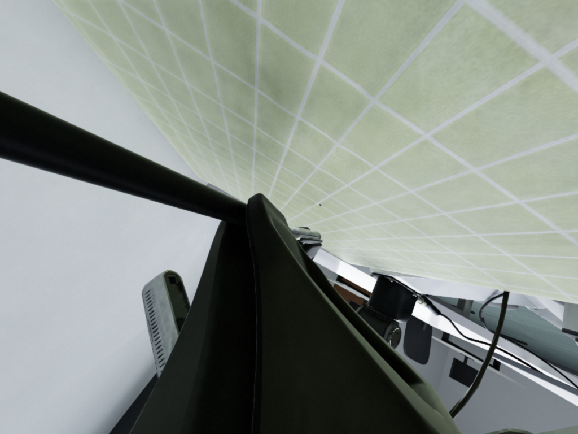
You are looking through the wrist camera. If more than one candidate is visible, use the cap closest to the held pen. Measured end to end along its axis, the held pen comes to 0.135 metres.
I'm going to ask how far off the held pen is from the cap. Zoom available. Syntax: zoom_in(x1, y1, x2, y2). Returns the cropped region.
zoom_in(270, 160, 370, 260)
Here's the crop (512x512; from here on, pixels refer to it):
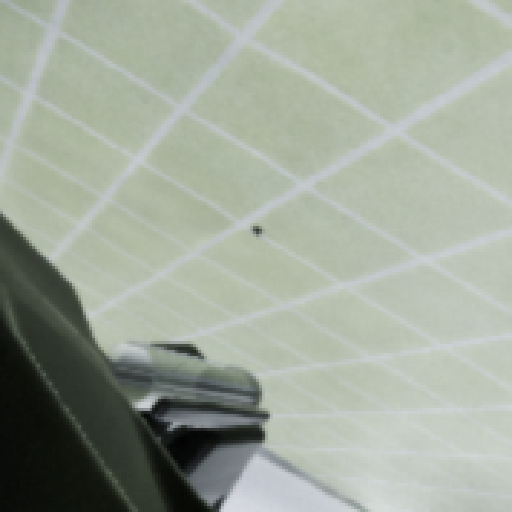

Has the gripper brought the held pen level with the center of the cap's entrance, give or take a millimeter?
no
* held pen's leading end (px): (105, 369)

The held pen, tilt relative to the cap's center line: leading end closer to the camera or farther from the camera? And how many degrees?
Hard to tell from this view: probably between 3° closer and 34° farther. I'd look again from closer, or from another side.
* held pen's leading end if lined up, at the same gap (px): (95, 368)
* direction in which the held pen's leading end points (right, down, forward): [0.35, 0.20, 0.92]

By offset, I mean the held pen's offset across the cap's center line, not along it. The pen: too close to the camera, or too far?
Too close

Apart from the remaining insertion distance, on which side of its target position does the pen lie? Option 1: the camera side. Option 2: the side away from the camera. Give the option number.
1

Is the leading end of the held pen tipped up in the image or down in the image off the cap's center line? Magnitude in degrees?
Hard to tell from this view: somewhere between 13° up and 24° down. A closer look or another angle would help.
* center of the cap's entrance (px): (126, 374)
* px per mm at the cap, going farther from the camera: 5.9
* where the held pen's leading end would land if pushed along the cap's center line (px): (136, 375)
